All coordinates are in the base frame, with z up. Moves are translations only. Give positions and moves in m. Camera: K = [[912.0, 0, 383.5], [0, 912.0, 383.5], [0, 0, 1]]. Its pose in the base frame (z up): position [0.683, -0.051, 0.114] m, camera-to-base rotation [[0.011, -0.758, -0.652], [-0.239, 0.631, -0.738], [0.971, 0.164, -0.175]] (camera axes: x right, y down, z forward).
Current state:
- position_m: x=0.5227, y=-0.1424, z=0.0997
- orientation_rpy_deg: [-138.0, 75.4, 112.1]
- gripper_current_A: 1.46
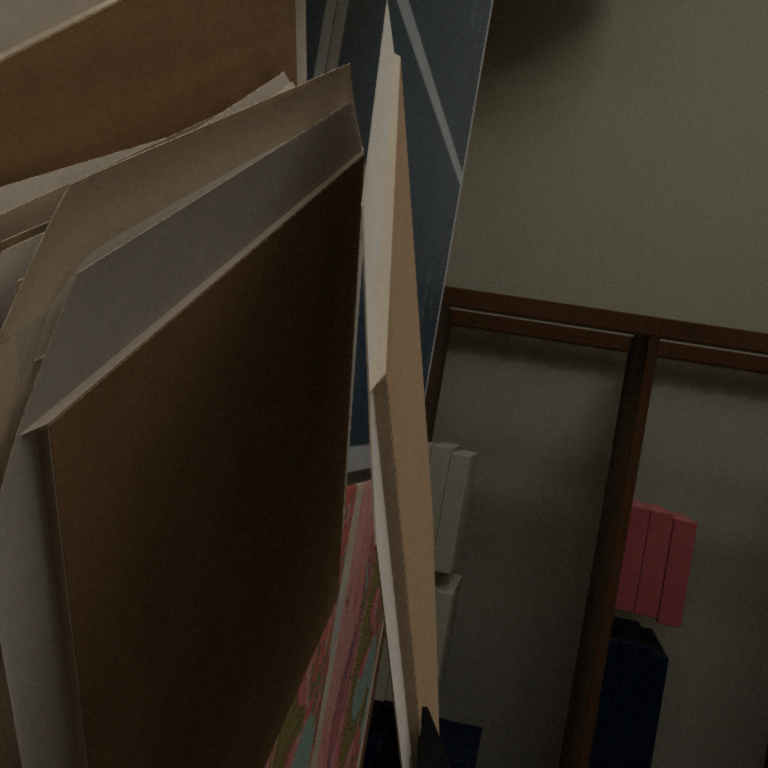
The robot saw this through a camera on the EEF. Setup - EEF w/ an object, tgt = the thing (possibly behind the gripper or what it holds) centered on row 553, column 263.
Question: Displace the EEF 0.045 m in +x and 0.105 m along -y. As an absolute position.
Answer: x=0.5677, y=-0.2474, z=0.0997
